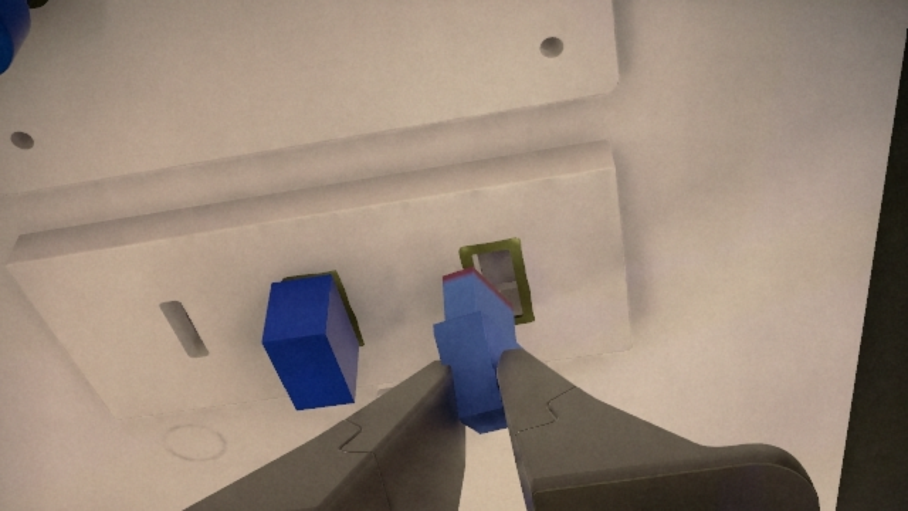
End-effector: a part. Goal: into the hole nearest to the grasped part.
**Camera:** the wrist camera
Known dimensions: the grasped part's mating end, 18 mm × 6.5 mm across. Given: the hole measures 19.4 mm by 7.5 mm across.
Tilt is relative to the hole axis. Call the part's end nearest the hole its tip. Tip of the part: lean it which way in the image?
Right
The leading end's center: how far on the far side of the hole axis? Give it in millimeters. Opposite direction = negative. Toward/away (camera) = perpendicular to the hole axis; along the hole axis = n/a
-4
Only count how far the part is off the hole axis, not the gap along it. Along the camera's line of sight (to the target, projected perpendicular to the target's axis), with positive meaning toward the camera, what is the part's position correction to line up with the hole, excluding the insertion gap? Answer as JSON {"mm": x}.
{"mm": -4}
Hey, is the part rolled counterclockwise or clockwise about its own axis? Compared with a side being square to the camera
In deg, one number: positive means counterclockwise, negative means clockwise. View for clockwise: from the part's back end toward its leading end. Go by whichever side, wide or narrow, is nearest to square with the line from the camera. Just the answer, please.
23
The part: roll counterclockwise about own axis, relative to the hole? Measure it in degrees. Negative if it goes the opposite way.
17
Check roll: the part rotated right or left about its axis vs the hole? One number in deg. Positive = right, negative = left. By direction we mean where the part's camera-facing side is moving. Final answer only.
-17
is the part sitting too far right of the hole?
no
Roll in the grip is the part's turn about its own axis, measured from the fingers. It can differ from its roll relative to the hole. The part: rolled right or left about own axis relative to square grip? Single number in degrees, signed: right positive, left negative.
-16
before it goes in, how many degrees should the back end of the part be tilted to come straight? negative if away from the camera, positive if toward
+16°
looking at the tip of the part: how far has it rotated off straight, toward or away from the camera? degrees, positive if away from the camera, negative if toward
-16°
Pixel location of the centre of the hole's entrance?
(498, 287)
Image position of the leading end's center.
(478, 291)
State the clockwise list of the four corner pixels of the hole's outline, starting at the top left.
(470, 254), (509, 248), (524, 317), (487, 322)
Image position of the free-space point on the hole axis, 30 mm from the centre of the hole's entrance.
(507, 410)
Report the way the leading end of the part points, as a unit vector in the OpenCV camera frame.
[-0.07, -0.86, 0.51]
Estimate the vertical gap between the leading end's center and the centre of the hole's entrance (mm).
5 mm
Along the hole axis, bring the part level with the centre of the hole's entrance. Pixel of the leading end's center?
(477, 272)
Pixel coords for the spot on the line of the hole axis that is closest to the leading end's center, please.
(499, 305)
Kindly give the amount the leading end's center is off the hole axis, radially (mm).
6 mm
